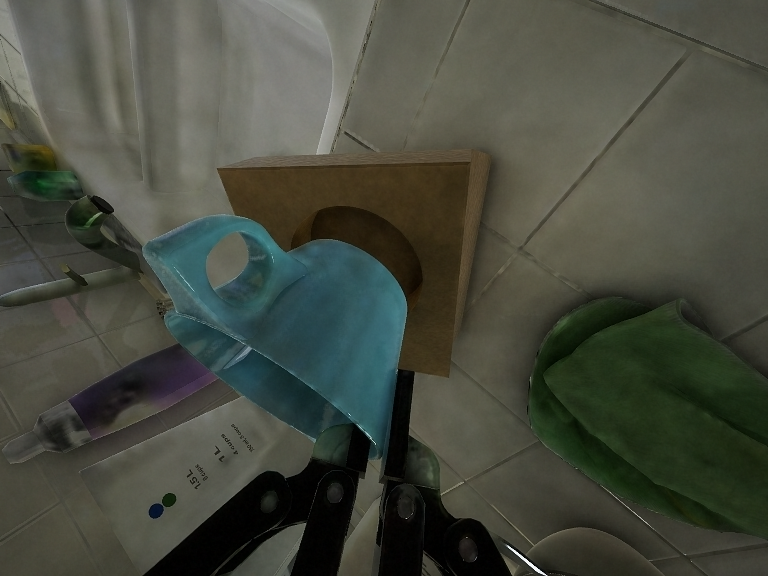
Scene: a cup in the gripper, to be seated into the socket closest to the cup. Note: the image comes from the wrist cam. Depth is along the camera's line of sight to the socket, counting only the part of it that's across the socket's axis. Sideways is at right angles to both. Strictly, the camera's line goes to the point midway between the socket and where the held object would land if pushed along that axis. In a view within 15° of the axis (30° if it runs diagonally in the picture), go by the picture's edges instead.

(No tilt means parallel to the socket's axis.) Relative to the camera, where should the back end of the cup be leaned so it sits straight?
Toward the camera

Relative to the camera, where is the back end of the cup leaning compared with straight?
Away from the camera

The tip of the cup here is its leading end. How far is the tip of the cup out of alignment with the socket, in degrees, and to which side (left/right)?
4 degrees, right

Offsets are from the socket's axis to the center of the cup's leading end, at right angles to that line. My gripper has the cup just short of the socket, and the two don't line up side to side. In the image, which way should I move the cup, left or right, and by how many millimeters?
Left, 3.3 mm

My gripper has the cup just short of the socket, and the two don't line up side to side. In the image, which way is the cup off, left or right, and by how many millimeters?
Right, 3.3 mm
